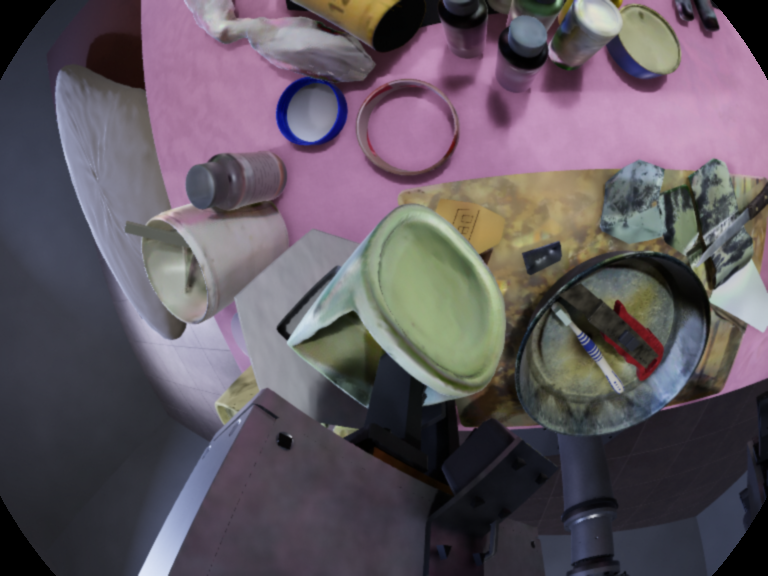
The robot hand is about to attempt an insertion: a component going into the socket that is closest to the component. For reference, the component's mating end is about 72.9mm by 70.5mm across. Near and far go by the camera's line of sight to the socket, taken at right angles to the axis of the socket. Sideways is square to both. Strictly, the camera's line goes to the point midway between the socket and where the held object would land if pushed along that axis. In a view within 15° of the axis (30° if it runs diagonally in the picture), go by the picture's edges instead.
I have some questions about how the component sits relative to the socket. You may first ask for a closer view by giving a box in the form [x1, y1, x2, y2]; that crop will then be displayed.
[280, 200, 590, 510]
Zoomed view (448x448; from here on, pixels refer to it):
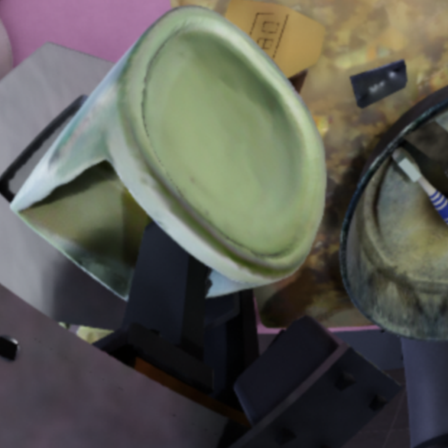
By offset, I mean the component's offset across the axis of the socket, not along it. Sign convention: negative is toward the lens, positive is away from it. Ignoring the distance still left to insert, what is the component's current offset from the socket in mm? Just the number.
-8.1
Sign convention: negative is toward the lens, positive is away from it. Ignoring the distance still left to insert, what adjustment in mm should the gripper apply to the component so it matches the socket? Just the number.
8.1
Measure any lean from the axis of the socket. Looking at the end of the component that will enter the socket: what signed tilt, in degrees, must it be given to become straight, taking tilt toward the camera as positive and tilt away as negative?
-16°
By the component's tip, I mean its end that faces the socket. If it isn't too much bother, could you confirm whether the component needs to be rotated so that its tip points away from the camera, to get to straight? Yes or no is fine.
Yes
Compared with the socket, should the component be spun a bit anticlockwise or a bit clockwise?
clockwise
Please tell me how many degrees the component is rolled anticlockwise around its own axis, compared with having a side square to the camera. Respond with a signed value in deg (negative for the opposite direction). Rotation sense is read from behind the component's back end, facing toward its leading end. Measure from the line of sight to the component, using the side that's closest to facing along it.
27
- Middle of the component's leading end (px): (104, 200)
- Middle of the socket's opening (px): (91, 184)
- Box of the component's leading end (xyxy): [3, 103, 183, 304]
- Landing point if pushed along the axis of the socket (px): (88, 208)
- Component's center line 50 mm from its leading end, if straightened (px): (144, 181)
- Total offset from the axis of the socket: 13.3 mm
